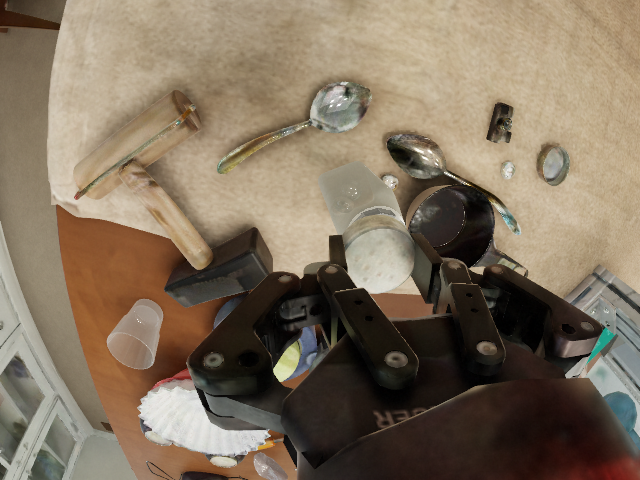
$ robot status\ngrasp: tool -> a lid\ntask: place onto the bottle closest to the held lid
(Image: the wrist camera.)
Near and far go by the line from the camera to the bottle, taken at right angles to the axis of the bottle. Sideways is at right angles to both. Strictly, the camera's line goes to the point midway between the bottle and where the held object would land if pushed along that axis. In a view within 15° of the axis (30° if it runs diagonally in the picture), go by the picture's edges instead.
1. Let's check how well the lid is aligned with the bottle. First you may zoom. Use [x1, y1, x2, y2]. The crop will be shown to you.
[310, 150, 440, 280]
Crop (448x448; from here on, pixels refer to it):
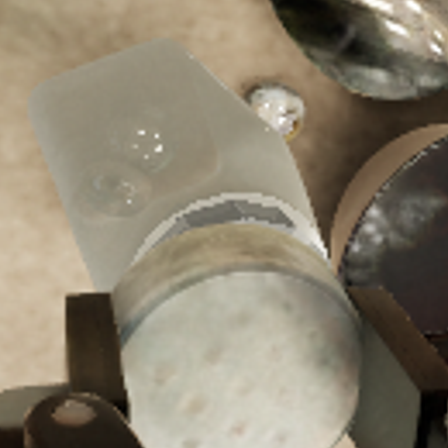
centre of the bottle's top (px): [241, 315]
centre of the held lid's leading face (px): [222, 336]
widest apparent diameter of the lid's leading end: 256 px
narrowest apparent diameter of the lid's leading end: 214 px
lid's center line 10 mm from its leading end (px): [233, 369]
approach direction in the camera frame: [-0.10, -0.44, 0.89]
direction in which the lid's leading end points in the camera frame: [-0.02, -0.48, 0.88]
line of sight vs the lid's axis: 32°
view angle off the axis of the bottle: 31°
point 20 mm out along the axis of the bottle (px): [275, 372]
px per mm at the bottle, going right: 5.9
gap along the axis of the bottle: 11.0 mm
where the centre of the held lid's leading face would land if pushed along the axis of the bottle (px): [205, 306]

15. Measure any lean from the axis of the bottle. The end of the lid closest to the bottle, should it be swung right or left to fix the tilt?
It should be swung left.

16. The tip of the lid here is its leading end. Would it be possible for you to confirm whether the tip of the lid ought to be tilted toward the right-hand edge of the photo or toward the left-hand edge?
It ought to be tilted toward the left-hand edge.

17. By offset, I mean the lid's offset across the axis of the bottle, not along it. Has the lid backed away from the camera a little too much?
No

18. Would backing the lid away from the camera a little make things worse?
No
